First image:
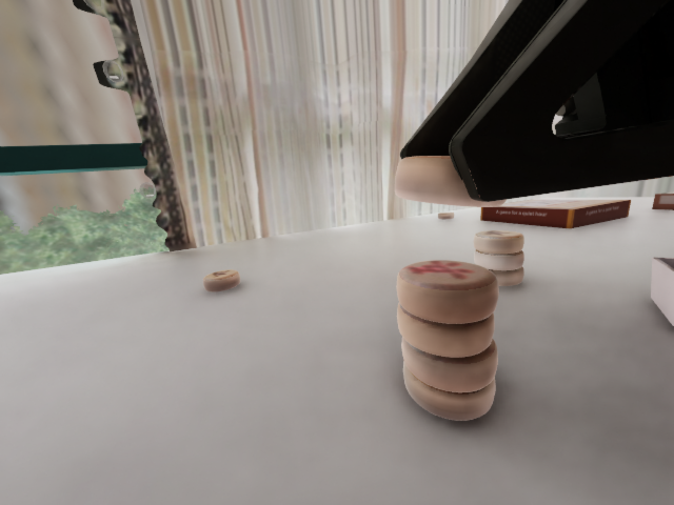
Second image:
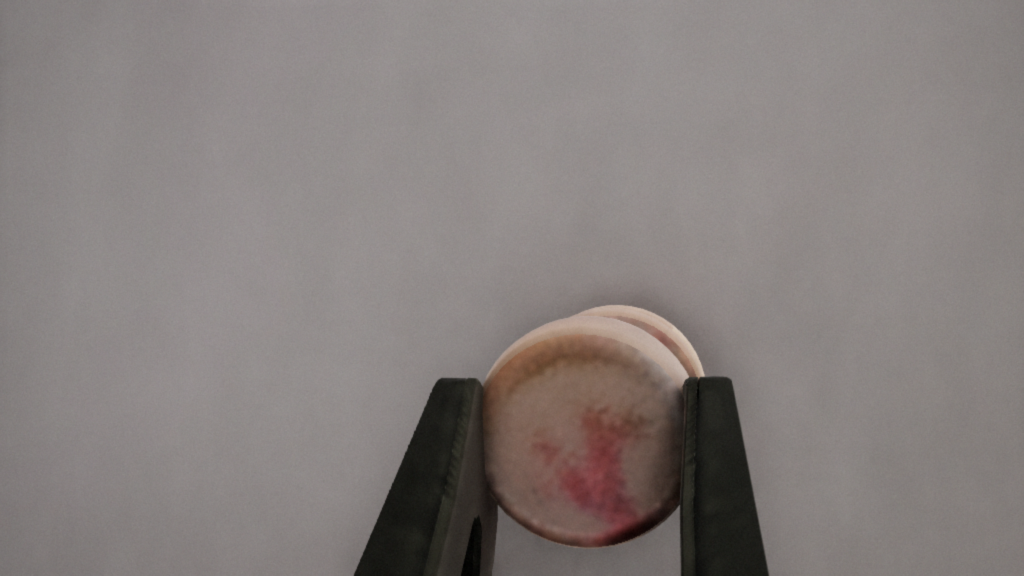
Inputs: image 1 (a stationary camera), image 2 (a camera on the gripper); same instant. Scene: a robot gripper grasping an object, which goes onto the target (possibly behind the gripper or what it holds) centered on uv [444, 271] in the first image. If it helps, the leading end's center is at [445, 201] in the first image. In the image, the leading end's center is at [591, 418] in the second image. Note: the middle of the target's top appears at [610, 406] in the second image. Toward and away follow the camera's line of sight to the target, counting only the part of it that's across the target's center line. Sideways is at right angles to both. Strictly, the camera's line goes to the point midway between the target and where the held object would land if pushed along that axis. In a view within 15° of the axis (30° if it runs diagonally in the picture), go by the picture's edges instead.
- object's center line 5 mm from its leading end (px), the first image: [448, 181]
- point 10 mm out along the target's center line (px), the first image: [444, 236]
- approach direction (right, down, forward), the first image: [0.09, 0.97, 0.24]
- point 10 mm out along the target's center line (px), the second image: [608, 416]
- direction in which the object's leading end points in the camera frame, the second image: [0.17, -0.17, 0.97]
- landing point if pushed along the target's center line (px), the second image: [596, 399]
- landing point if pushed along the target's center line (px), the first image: [444, 273]

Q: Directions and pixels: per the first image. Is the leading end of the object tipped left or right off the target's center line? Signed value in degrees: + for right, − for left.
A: -9

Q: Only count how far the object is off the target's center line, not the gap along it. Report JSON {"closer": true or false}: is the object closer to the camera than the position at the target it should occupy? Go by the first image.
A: {"closer": true}

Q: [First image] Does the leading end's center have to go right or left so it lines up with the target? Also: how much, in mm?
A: 0.0 mm

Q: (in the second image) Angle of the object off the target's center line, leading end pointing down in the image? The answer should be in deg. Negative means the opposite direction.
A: -9
